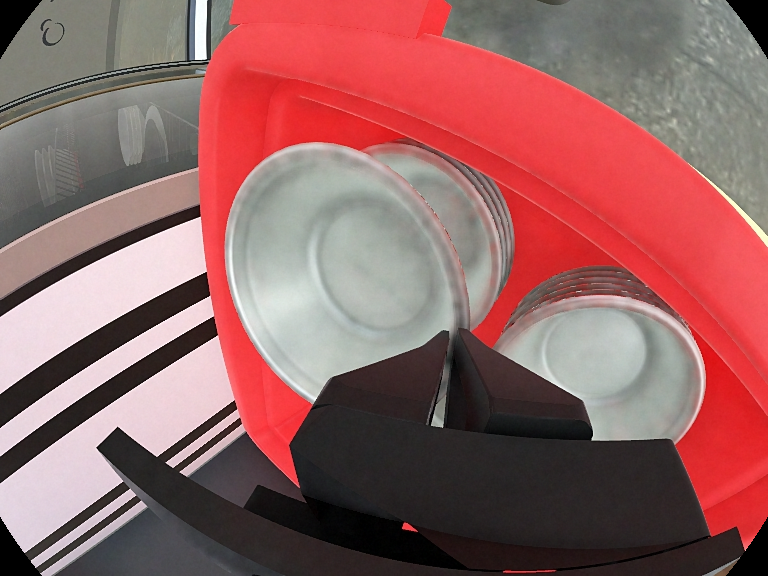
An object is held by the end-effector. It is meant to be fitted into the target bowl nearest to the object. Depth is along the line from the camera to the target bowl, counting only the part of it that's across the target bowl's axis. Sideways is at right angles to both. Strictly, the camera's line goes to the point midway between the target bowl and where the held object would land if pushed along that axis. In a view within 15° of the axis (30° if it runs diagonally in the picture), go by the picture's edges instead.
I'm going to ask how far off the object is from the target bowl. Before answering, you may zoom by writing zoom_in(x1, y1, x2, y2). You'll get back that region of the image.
zoom_in(240, 20, 610, 390)
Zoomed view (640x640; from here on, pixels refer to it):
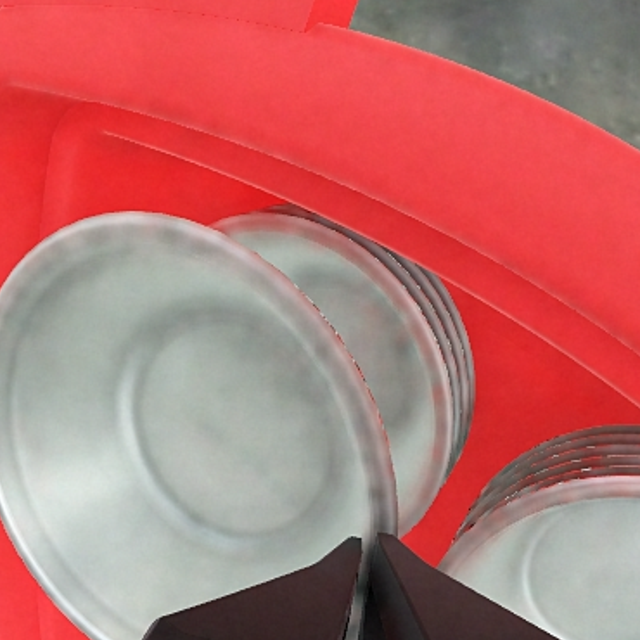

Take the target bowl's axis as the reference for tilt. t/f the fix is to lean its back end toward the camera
false

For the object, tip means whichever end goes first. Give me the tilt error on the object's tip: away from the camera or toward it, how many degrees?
Away from the camera, 10°
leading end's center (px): [227, 431]
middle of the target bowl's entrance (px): [267, 405]
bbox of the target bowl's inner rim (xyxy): [145, 231, 434, 552]
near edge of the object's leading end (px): [325, 372]
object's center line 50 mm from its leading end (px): [138, 484]
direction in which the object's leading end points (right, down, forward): [0.47, -0.35, 0.81]
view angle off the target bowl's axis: 40°
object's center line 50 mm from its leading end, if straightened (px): [125, 496]
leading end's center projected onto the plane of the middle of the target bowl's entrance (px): [270, 405]
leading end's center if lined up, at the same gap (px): [225, 432]
